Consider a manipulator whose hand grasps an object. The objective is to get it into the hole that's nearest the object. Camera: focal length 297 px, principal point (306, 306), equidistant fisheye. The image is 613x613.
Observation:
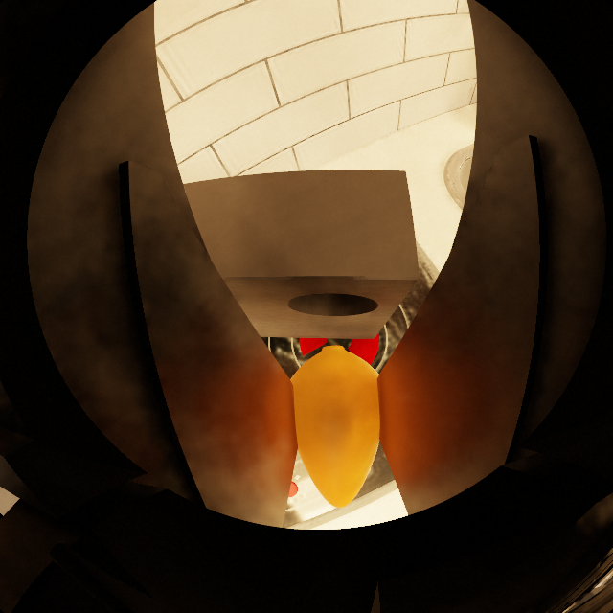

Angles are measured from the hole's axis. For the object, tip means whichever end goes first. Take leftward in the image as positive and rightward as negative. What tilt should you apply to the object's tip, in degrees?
-5.3°

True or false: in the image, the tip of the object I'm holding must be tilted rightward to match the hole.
True
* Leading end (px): (332, 345)
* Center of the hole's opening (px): (332, 306)
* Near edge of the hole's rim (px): (332, 293)
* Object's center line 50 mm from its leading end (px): (340, 488)
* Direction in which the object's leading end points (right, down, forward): [-0.05, -0.97, 0.25]
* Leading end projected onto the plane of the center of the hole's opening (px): (333, 305)
